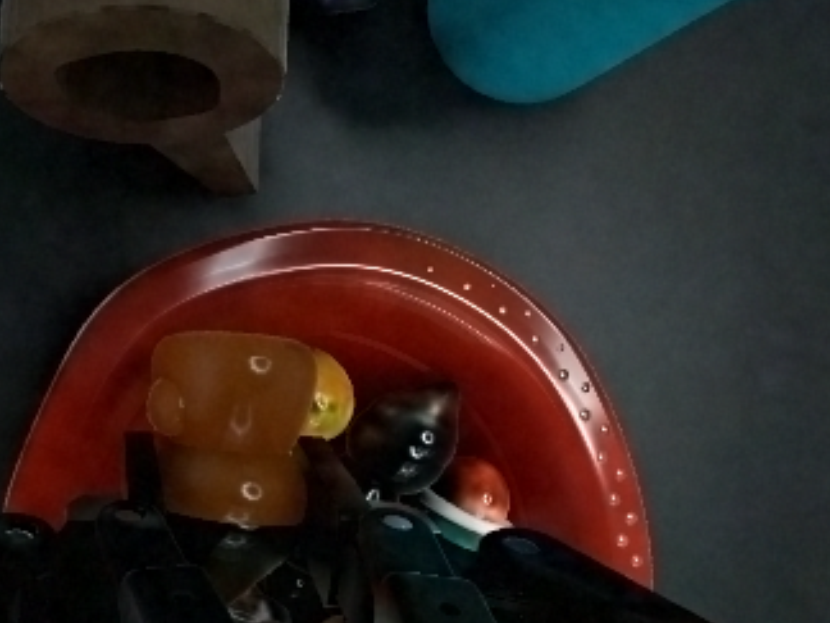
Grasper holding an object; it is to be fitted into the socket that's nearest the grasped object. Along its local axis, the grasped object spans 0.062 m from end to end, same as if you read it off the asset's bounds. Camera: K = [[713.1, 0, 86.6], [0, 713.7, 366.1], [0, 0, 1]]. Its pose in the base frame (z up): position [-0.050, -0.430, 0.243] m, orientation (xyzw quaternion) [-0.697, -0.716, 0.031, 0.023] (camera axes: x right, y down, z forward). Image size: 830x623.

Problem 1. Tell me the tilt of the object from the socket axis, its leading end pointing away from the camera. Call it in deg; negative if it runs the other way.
-2
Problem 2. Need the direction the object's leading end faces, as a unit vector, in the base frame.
[-1.00, 0.04, 0.04]
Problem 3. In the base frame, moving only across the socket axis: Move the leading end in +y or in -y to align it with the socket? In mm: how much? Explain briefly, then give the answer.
Move right ≈ -24.5 mm, along [0.03, 0.99, 0.11]
Move away from the camera ≈ 1.1 mm, along [0.00, 0.11, -0.99]
y: -24.5 × 0.99 + 1.1 × 0.11 = -24.1 mm
Final answer: 24.1 mm -y
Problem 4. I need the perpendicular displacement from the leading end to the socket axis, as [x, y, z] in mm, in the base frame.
[-0.8, -24.3, -3.8]
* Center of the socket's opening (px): (138, 89)
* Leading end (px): (232, 334)
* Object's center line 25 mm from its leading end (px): (226, 444)
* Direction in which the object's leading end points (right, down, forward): [0.06, -1.00, 0.03]
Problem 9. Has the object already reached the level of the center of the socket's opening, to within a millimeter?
No
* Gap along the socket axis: 58.0 mm
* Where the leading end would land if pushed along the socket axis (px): (243, 87)
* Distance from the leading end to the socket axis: 24.6 mm
